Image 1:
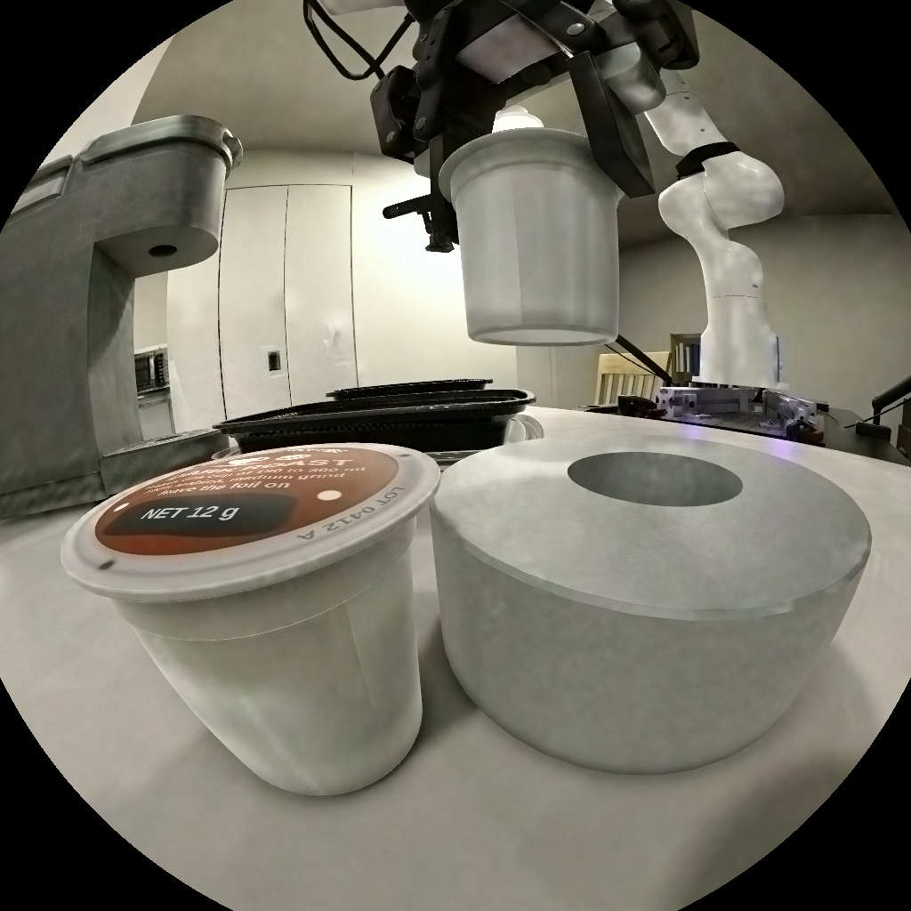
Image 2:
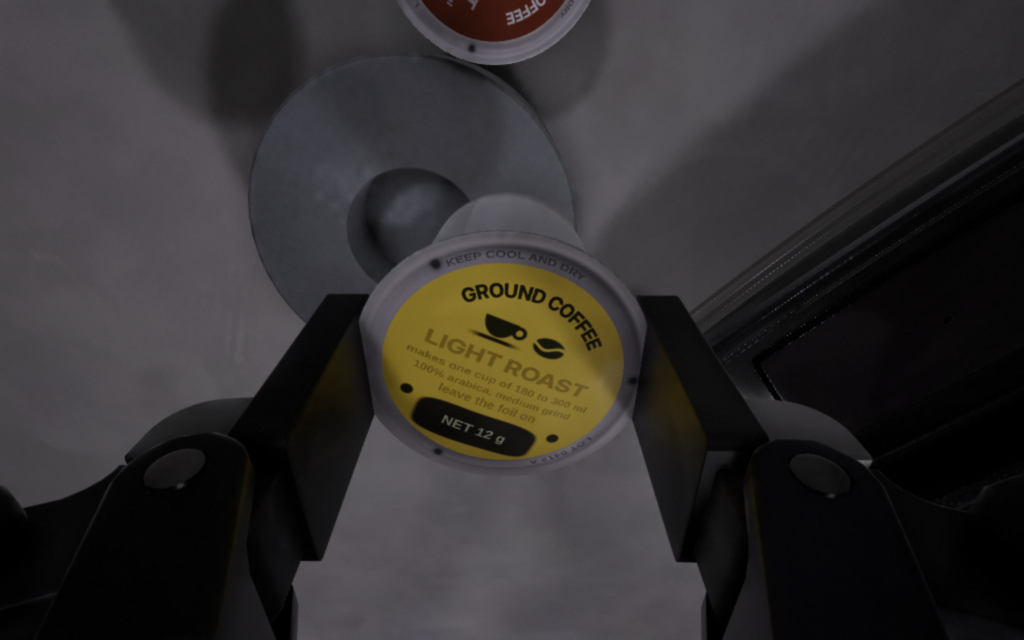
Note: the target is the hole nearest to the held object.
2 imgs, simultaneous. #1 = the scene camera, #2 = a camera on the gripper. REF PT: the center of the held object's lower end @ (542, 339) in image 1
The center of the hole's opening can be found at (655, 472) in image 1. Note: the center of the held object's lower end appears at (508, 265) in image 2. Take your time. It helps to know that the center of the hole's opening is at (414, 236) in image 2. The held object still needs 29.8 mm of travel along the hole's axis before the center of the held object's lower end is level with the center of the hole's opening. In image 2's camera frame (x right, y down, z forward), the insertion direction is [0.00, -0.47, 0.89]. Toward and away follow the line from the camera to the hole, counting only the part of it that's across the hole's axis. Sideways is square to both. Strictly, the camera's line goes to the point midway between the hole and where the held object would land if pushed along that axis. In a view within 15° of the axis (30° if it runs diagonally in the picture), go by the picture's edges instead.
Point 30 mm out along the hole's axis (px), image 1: (657, 333)
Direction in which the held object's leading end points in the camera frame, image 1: [0.01, 0.98, 0.21]
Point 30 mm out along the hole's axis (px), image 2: (394, 274)
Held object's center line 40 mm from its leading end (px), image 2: (503, 357)
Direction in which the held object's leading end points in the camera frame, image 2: [0.01, -0.51, 0.86]
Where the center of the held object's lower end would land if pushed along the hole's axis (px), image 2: (508, 228)
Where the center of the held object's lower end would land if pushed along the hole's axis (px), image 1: (546, 457)
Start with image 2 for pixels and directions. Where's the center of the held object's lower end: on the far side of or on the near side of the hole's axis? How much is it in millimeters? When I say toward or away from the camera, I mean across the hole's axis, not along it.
Near side, 11.1 mm
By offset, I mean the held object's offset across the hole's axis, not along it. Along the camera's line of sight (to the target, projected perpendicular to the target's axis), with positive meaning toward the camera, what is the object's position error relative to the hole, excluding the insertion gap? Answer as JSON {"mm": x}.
{"mm": 11.1}
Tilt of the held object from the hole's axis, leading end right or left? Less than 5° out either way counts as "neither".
neither
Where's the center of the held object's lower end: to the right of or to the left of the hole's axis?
Right
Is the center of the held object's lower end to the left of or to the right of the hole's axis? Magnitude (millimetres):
Right, 26.4 mm
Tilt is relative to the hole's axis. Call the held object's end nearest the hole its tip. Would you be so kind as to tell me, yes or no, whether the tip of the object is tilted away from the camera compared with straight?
No
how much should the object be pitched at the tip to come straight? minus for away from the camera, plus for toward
-3°
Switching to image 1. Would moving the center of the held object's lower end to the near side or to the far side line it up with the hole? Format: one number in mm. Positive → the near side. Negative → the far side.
9.9
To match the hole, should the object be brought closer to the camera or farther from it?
Closer
